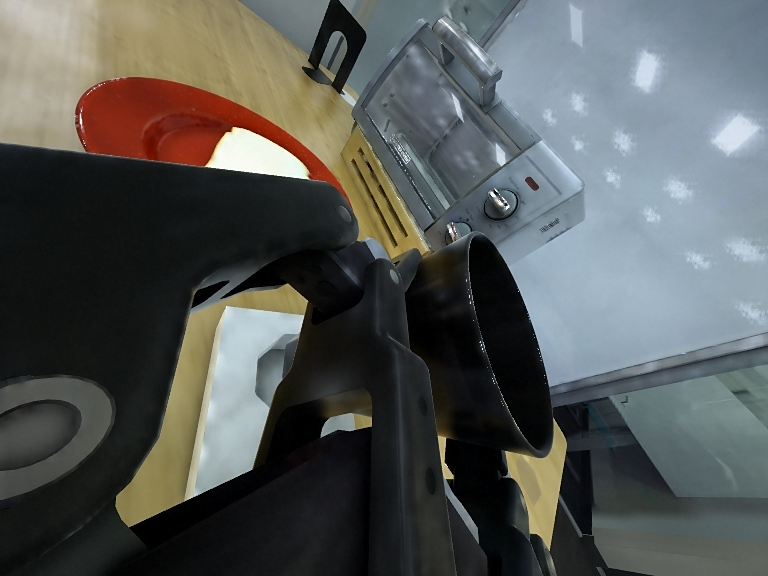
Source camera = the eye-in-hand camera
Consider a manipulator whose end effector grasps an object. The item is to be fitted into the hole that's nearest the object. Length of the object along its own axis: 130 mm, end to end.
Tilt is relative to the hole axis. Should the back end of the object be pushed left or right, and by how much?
Left, 9.9°
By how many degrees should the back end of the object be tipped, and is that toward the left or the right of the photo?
9.9°, toward the left.
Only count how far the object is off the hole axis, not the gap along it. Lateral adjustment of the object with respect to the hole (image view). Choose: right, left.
Left
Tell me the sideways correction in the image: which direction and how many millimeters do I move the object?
Left, 7.2 mm
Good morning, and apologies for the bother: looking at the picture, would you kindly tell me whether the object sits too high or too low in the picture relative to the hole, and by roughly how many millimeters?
Too high, by 6.2 mm
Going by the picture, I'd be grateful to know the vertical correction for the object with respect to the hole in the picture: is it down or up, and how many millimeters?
Down, 6.2 mm
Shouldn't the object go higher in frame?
No
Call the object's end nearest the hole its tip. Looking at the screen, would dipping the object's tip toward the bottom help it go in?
Yes
